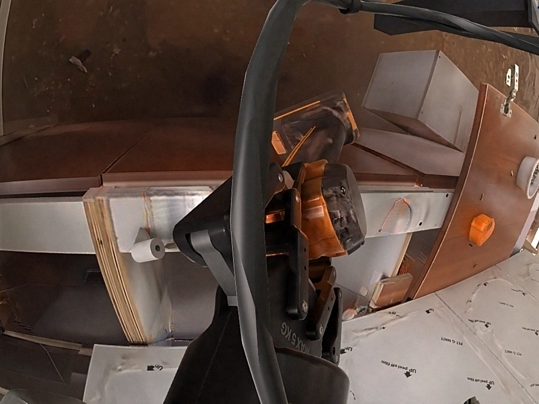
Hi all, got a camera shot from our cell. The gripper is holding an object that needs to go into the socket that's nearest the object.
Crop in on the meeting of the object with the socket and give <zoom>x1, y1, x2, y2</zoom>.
<zoom>120, 200, 220, 300</zoom>
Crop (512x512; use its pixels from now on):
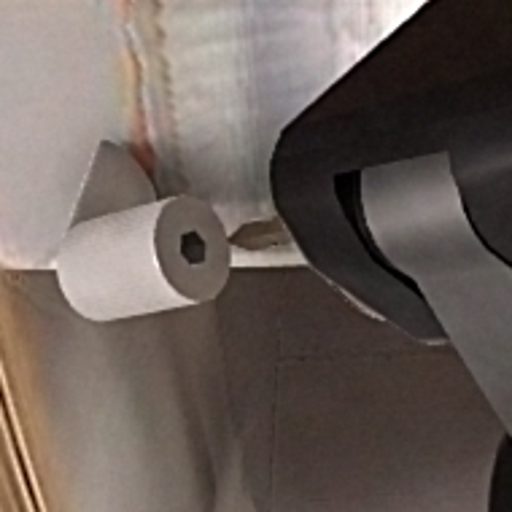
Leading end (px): (230, 240)
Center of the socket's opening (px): (193, 248)
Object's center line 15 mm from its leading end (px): (275, 230)
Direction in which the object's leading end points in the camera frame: [-0.86, 0.25, 0.44]
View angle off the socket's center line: 44 degrees
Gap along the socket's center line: 3 mm
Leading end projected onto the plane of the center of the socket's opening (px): (220, 242)

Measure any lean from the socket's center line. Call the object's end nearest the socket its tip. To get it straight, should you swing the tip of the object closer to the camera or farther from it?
closer

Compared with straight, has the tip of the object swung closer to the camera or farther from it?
farther

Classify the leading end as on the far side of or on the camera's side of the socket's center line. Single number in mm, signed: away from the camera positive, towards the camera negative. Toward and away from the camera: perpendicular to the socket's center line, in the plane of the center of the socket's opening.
+8

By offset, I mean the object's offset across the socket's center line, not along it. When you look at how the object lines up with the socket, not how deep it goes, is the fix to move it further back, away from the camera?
No
